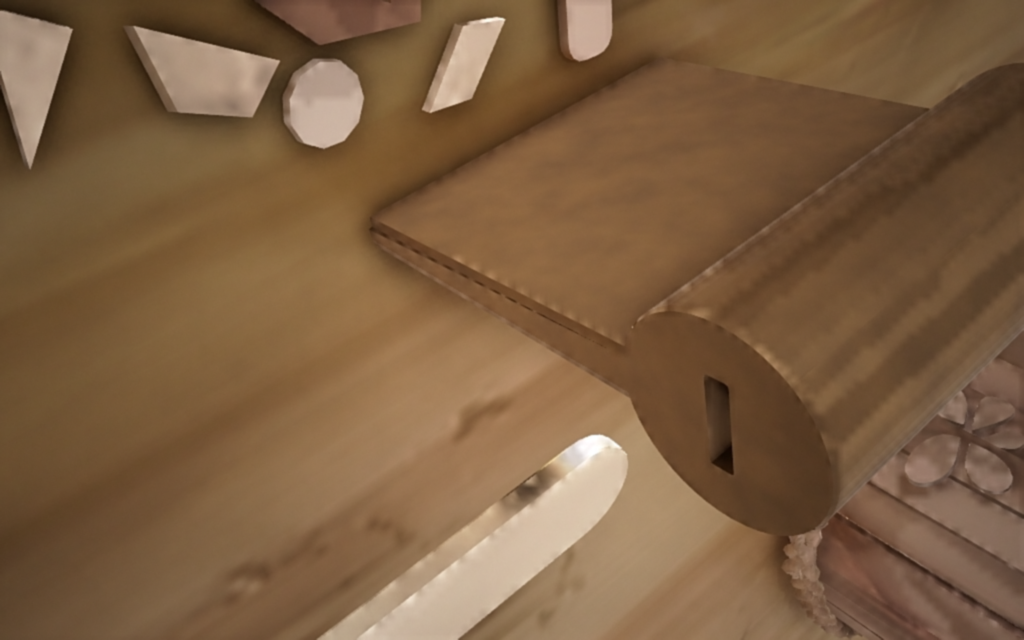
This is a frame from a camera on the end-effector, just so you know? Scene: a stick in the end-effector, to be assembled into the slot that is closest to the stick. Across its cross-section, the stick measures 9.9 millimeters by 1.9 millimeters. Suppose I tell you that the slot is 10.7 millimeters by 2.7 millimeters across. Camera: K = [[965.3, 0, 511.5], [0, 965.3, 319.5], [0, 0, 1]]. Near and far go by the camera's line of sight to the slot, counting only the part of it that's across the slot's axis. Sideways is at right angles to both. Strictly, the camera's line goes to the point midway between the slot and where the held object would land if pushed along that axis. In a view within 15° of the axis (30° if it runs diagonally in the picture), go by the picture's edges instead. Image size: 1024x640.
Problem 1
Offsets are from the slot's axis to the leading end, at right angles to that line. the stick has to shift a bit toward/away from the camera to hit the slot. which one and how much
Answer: away, 2.7 mm
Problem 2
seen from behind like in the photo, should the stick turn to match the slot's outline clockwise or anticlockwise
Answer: anticlockwise
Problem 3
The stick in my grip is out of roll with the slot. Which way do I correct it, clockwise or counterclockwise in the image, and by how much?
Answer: Counterclockwise, by 10°.
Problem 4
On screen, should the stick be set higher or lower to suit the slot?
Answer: lower
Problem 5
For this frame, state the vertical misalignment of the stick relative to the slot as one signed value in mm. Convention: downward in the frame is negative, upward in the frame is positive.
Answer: +3.1 mm
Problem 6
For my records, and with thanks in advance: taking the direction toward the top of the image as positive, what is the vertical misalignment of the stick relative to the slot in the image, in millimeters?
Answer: +3.1 mm
